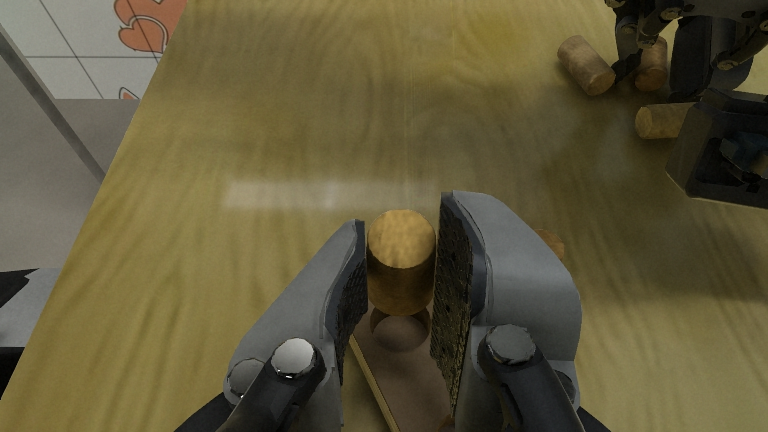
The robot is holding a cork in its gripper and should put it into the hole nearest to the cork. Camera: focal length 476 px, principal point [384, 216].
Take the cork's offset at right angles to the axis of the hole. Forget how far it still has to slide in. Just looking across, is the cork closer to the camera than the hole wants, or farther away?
closer
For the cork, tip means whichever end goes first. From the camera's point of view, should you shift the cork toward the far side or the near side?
The far side
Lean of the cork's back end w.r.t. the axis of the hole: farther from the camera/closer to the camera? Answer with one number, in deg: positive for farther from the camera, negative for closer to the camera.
-6.3
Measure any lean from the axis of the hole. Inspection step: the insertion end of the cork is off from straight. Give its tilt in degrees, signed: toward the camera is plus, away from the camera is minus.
-6.3°
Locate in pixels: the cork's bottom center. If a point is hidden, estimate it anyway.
[400, 282]
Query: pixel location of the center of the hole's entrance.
[400, 322]
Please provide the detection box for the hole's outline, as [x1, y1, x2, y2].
[369, 294, 431, 352]
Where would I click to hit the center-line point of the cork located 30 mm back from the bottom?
[401, 237]
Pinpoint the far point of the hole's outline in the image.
[400, 294]
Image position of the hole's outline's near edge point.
[400, 352]
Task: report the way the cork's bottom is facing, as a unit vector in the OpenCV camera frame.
[0.02, 0.50, 0.86]
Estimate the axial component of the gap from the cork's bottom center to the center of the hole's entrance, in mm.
38.2 mm
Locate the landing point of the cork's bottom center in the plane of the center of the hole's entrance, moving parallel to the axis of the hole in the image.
[399, 331]
